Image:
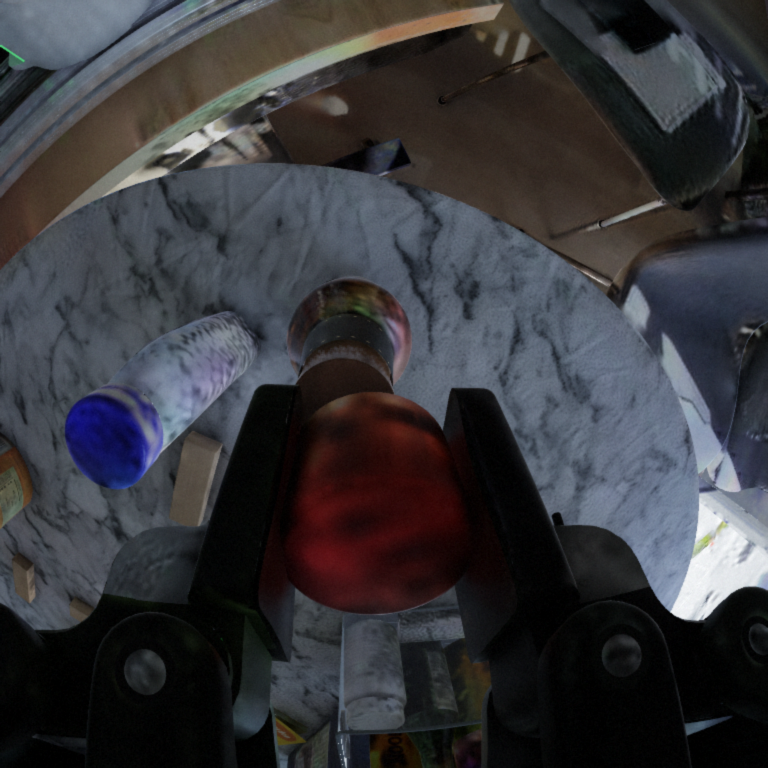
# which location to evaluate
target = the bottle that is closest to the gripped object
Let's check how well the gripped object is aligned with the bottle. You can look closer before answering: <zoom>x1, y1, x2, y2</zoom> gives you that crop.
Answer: <zoom>220, 290, 570, 640</zoom>
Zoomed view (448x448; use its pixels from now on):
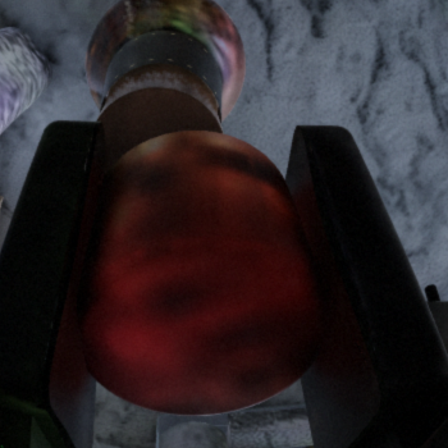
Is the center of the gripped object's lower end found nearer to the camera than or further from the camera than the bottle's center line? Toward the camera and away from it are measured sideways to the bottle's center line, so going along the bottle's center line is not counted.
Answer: further
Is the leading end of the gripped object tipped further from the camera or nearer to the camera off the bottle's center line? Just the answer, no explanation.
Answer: nearer
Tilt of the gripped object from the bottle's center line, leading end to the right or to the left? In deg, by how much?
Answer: left, 1 degree
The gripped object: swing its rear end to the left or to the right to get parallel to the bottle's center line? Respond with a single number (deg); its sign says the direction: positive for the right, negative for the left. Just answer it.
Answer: -1
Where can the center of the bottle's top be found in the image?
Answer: [157, 156]
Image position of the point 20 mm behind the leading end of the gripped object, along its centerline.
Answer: [203, 337]
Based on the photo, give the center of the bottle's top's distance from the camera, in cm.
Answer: 7.6 cm
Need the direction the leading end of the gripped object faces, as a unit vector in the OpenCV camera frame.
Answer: [-0.08, -0.38, 0.92]
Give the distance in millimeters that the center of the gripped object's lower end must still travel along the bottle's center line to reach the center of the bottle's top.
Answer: 15 mm
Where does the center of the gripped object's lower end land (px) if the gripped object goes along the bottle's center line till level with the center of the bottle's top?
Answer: [189, 178]
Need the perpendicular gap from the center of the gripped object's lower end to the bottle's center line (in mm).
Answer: 6 mm
